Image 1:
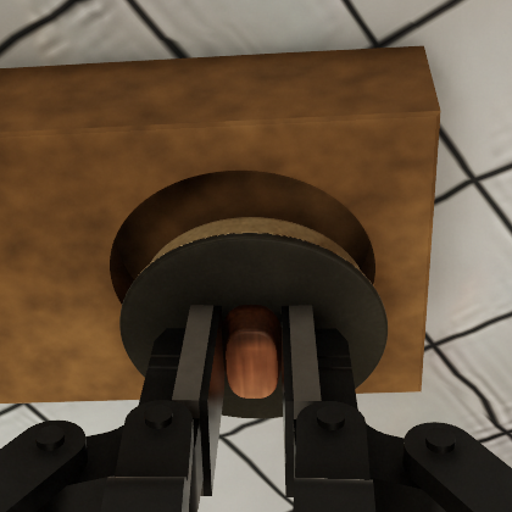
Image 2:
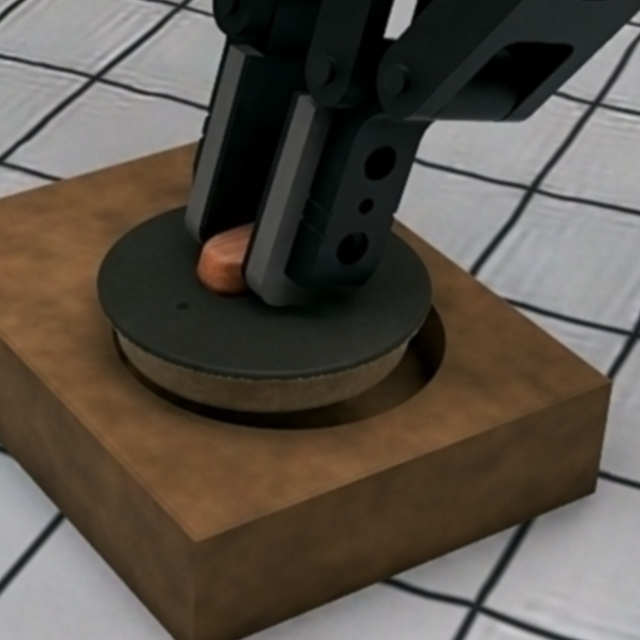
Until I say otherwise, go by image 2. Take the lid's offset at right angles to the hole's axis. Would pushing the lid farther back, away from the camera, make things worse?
No

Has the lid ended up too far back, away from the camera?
No

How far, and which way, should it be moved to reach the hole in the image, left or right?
3.0 mm right

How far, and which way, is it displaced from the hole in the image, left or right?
3.0 mm left
